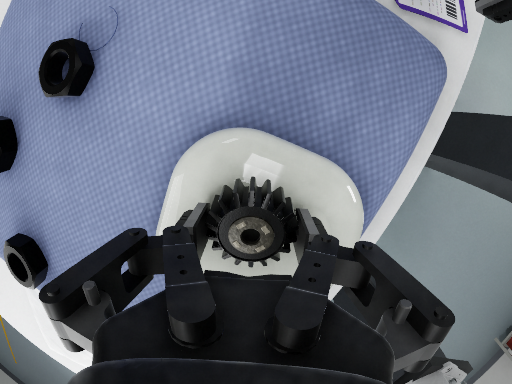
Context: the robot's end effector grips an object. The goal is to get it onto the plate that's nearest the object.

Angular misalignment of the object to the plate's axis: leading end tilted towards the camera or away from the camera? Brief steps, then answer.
If it were straight, the object would be seen about 22° from end-on
It's seen about 32° from end-on
Its tail end leans 32 - 22 = 10° away from the camera, so its leading end points towards the camera
Final answer: towards
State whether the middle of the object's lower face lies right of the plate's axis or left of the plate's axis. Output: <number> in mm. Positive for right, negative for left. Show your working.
Leading end at (252, 215), plate at (257, 252)
Gap along the axis ≈ 4.9 mm
Pushed straight on, it lands at (252, 212)
Its miss has a component of 6.7 px left
Scale that way ≈ 1.54 px/mm
Offset = 6.7 / 1.54 = 4.4 mm
Final answer: -4.4
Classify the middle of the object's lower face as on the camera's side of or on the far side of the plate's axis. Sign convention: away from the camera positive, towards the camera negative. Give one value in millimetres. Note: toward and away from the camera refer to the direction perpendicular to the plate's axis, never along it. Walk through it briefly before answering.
Leading end at (252, 215), plate at (257, 252)
Gap along the axis ≈ 4.9 mm
Pushed straight on, it lands at (252, 212)
Its miss has a component of 39.7 px towards the camera
Scale that way ≈ 1.38 px/mm
Offset = 39.7 / 1.38 = 28.8 mm
Final answer: -28.8
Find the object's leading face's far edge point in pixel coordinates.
(251, 248)
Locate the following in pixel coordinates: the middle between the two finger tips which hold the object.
(252, 222)
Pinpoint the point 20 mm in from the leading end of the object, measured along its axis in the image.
(251, 234)
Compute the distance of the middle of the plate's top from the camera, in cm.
17.4 cm
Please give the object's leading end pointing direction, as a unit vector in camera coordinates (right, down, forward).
[0.02, -0.45, 0.89]
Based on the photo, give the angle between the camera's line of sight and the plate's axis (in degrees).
30°
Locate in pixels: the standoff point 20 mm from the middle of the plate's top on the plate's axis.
(257, 268)
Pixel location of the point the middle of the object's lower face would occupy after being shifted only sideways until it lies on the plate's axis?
(257, 255)
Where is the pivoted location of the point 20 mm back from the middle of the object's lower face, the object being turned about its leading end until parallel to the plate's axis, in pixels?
(251, 228)
